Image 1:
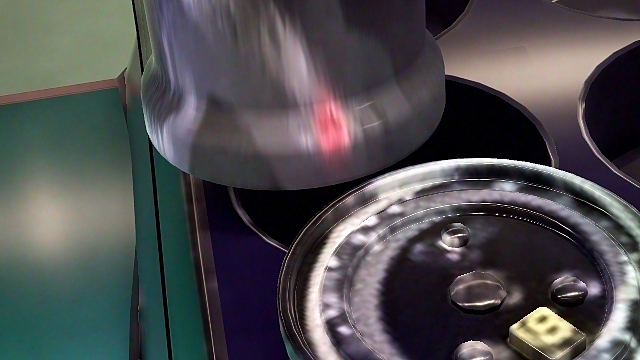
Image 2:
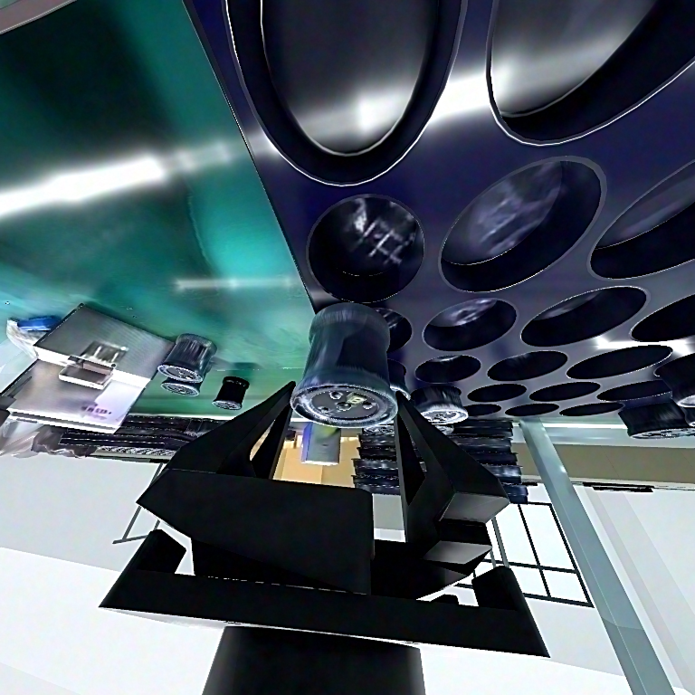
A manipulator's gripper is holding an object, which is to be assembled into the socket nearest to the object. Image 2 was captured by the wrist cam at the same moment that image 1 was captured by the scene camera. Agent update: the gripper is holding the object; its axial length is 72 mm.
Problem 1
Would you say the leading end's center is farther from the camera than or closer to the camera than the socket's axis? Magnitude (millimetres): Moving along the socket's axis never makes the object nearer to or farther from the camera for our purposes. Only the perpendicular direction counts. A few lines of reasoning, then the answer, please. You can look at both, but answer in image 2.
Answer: Image 2: leading end at (349, 333), socket at (372, 335)
Image 1: leading end at (295, 110), socket at (391, 163)
Let g be the gap along the axis, d the offset away from image 2's camera, and s the offset to the right in image 2
s ≈ -21.5 mm
In image 2 it looks -2.1 mm out along the axis: 0.79 g + 0.62 d + 0.04 s = -2.1
In image 1 it looks 13.7 mm out along the axis: 0.79 g - 0.61 d + 0.02 s = 13.7
Solving: g = 8.2 mm, d = -12.5 mm
Answer: closer, 12.5 mm
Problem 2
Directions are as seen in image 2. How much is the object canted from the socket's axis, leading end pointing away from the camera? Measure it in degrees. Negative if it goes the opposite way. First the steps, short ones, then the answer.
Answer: Leading end at (349, 333)
50 mm back along its center line: (345, 381)
If it were straight, that would be at (346, 384)
The difference has a component of 2.6 px closer to the camera
At about 0.57 px/mm, that's 2.6 / 0.57 = 4.6 mm
Its rear end leans asin(4.6 / 50) = 5° that way, so its leading end points farther from the camera
Answer: 5
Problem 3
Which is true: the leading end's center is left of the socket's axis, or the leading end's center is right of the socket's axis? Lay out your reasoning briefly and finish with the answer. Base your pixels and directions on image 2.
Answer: Leading end at (349, 333), socket at (372, 335)
Gap along the axis ≈ 8.3 mm
Pushed straight in, it lands at (350, 326)
Its miss has a component of 22.7 px left
Scale that way ≈ 1.06 px/mm
Offset = 22.7 / 1.06 = 21.4 mm
Answer: left
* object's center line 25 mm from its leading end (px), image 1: (286, 15)
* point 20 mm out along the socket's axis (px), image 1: (388, 93)
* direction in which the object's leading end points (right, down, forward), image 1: [0.07, 0.83, 0.55]
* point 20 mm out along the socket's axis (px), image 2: (373, 352)
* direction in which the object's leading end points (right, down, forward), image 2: [0.06, -0.77, 0.64]
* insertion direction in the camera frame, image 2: [0.06, -0.82, 0.57]
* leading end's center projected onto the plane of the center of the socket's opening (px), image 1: (298, 137)
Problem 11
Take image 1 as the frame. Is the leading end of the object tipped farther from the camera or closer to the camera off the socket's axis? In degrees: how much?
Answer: closer, 5°
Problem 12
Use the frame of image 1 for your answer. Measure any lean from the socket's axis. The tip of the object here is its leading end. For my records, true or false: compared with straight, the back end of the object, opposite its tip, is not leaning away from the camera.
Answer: False
